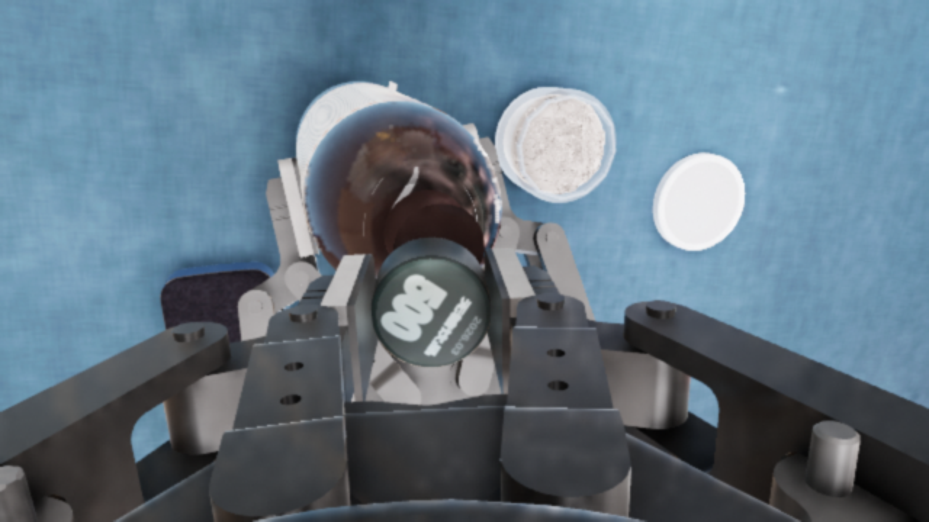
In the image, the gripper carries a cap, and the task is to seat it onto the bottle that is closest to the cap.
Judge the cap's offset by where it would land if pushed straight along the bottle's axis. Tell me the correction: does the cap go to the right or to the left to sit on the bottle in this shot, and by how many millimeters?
To the right, 3.5 millimeters

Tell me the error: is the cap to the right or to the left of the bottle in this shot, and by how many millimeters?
To the left, 3.5 millimeters

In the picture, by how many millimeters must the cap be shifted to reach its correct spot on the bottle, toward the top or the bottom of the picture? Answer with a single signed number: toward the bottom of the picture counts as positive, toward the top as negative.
-9.0 mm

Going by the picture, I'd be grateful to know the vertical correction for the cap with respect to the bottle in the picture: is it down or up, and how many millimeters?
Up, 9.0 mm

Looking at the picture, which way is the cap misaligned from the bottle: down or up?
Down

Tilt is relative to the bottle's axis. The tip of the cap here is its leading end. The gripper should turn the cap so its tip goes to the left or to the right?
So the tip goes to the left.

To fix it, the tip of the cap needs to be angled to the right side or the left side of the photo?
It needs to be angled to the left side.

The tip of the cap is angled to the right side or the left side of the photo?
It is angled to the right side.
